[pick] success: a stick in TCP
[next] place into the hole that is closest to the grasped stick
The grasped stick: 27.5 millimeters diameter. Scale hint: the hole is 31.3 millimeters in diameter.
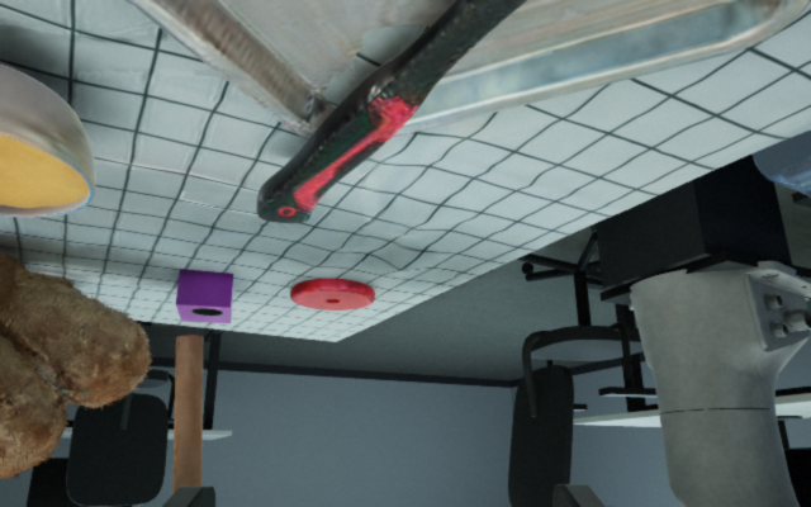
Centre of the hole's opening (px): (207, 312)
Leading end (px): (189, 336)
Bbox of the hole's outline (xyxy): [192, 308, 222, 315]
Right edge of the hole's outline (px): (222, 313)
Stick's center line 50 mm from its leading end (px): (189, 384)
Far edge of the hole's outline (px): (206, 315)
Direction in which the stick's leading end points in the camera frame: [-0.07, -0.97, 0.25]
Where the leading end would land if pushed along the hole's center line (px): (192, 313)
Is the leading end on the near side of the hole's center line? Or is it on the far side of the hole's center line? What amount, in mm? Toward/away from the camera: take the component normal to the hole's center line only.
Hard to tell from this view: somewhere between 6.0 mm to the near side and 18.0 mm to the far side. A closer look or another angle would help.
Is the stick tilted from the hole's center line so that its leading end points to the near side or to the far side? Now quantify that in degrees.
Near side, 3°
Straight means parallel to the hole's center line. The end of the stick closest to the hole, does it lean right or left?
It leans left.
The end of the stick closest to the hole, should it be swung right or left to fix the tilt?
It should be swung right.
